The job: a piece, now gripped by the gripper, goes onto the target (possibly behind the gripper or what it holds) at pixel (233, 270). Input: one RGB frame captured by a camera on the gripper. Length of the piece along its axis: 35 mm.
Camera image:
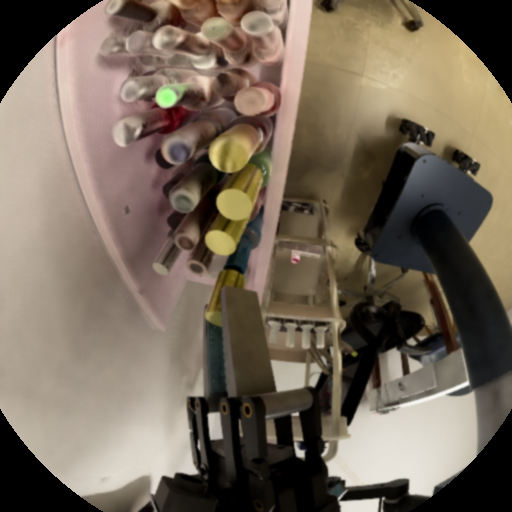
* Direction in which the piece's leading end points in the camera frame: [0.13, -0.66, 0.73]
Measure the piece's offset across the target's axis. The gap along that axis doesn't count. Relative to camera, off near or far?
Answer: Far
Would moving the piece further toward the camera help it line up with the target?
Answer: Yes
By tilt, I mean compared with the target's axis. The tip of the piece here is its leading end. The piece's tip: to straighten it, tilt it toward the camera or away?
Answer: Toward, by 3°.
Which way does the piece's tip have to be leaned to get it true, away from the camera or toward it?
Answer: Toward
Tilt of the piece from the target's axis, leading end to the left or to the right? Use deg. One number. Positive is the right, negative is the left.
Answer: -1
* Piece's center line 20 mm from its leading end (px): (225,301)
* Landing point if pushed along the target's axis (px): (232,275)
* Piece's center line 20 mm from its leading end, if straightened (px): (224,301)
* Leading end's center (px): (231,279)
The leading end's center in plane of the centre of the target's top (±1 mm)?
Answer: No
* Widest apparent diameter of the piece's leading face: 29 px
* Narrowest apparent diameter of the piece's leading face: 18 px
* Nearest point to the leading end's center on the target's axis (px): (232,274)
